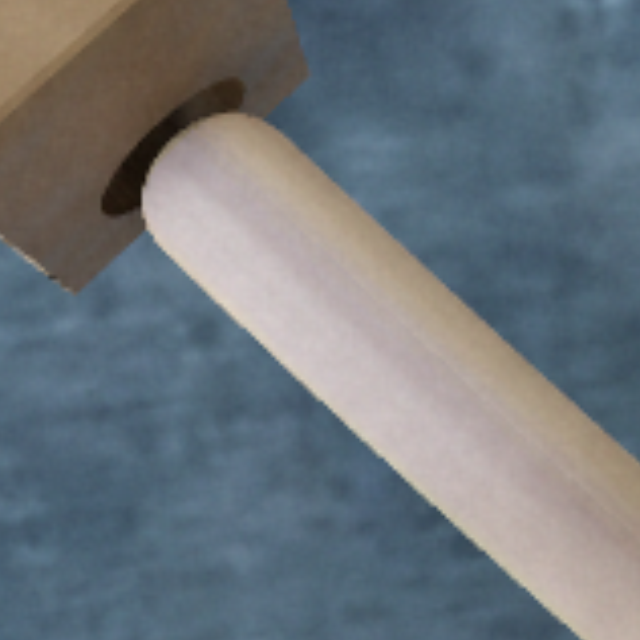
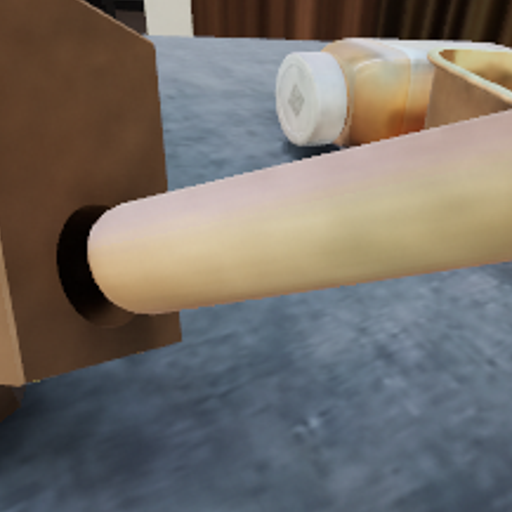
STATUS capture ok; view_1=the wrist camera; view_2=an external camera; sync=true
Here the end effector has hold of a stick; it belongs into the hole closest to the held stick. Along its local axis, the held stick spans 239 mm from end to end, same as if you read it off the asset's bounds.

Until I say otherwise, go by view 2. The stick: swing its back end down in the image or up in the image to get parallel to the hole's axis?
Down
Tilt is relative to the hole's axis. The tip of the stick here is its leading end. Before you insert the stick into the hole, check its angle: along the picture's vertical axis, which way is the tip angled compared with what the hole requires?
Down
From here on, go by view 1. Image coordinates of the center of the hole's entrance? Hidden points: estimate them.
[174, 147]
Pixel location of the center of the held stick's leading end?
[185, 156]
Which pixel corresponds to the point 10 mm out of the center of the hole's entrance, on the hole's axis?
[253, 221]
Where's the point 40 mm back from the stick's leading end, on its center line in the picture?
[500, 437]
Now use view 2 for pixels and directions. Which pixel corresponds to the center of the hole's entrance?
[108, 267]
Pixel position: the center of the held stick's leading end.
[115, 265]
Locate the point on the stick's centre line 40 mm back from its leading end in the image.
[388, 213]
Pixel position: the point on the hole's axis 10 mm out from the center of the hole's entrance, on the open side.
[167, 267]
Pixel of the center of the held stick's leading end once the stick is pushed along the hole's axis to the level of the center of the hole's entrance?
[108, 265]
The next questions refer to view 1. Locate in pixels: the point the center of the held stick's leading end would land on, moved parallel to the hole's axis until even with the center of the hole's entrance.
[174, 146]
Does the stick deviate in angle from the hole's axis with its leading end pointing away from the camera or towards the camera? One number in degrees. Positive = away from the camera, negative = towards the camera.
8
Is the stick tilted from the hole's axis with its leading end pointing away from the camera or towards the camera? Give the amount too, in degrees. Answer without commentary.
Away, 8 deg
